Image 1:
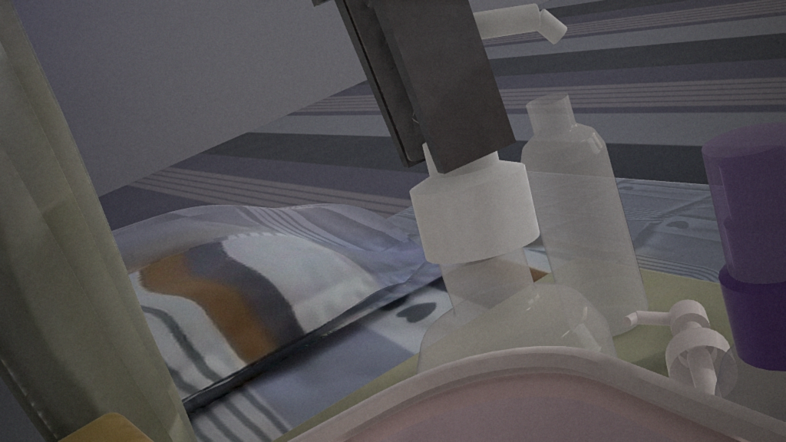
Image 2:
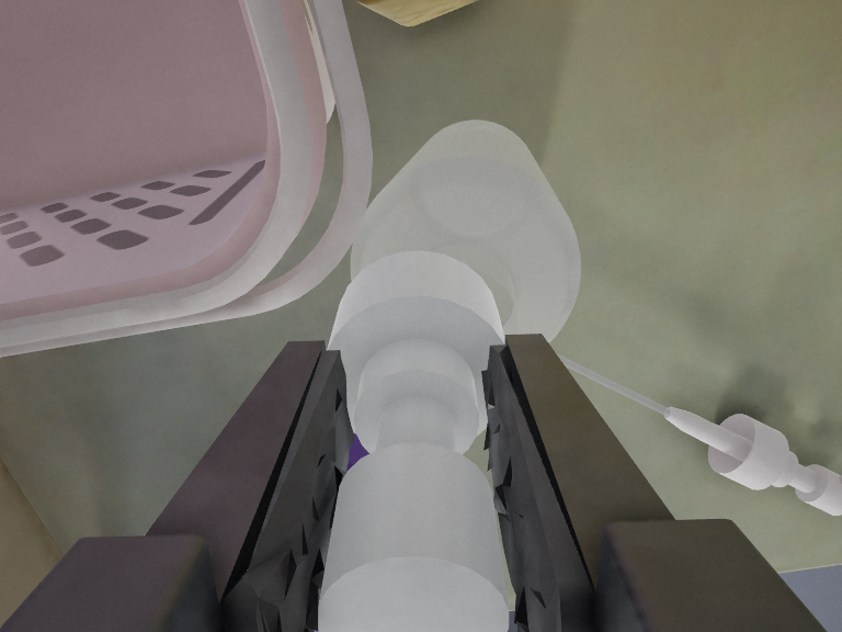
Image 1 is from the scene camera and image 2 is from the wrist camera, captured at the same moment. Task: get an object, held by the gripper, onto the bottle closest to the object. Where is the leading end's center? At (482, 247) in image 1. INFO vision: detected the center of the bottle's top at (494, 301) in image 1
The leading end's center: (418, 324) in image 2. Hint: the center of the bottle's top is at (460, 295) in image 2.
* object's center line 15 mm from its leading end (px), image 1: (469, 179)
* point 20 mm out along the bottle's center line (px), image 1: (469, 220)
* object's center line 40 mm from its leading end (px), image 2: (411, 533)
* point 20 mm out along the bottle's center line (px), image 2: (455, 341)
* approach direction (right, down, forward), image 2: [0.10, -0.37, 0.92]
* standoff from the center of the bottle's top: 0.0154 m
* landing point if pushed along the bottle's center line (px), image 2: (427, 291)
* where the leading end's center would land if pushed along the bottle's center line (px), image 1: (502, 310)
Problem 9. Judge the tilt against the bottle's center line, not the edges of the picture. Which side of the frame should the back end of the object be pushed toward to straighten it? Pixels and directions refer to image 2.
Left
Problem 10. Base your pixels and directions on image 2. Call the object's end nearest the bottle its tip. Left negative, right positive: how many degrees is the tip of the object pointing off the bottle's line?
-6°
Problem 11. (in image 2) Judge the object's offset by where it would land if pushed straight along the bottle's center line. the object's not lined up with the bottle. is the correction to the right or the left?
to the right
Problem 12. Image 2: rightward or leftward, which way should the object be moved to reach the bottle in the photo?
rightward
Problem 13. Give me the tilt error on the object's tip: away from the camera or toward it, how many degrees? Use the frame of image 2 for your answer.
Toward the camera, 7°
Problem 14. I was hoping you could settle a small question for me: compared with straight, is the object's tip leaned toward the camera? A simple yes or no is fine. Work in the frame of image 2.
Yes
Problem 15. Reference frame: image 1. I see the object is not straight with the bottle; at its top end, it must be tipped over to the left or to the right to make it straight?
It must be tipped to the left.
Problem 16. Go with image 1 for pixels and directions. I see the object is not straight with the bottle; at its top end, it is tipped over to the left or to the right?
It is tipped to the right.
